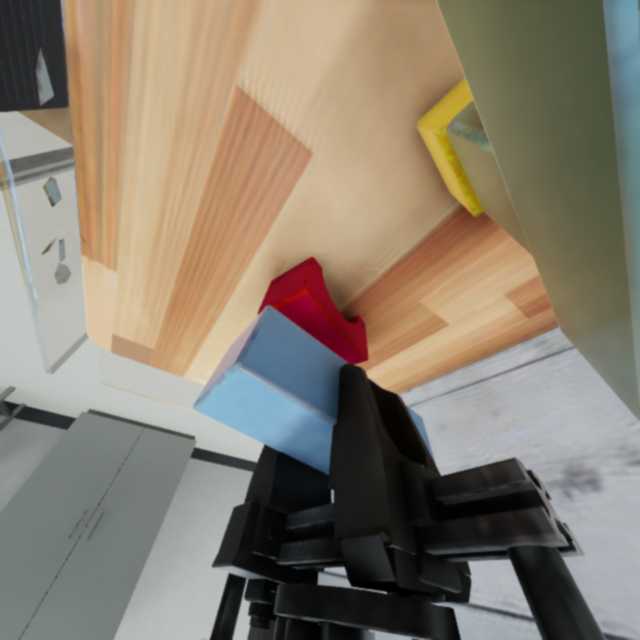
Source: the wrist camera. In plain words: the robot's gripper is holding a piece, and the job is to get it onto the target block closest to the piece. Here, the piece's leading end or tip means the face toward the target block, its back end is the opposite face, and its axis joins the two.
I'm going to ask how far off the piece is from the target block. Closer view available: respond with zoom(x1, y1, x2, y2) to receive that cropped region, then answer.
zoom(180, 230, 490, 540)
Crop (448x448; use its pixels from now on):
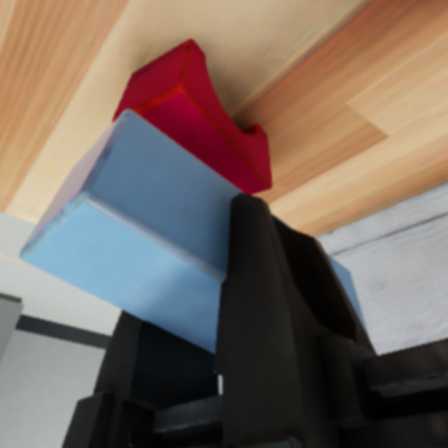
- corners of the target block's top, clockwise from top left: [108, 124], [182, 85], [274, 189], [209, 209]
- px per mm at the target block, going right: 2.8
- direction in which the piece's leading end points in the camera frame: [0.10, -0.58, 0.81]
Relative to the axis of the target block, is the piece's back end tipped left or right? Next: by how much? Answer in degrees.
left, 1°
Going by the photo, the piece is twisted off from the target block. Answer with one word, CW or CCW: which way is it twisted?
CCW
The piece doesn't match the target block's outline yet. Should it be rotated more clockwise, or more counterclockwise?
It should be rotated more clockwise.
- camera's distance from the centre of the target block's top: 11.9 cm
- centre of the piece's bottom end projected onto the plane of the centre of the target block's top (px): [224, 160]
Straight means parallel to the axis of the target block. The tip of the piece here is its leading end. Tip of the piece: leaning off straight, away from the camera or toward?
Away
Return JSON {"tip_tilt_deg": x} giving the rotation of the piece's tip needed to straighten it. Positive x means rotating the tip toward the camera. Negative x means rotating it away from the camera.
{"tip_tilt_deg": 10}
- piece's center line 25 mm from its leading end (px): [216, 305]
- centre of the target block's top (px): [198, 159]
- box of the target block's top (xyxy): [108, 85, 274, 209]
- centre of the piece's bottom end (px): [221, 222]
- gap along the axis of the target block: 24 mm
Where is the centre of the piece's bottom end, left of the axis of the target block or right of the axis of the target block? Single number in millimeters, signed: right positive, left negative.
9
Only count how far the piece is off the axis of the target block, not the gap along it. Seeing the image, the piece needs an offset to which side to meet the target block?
The left
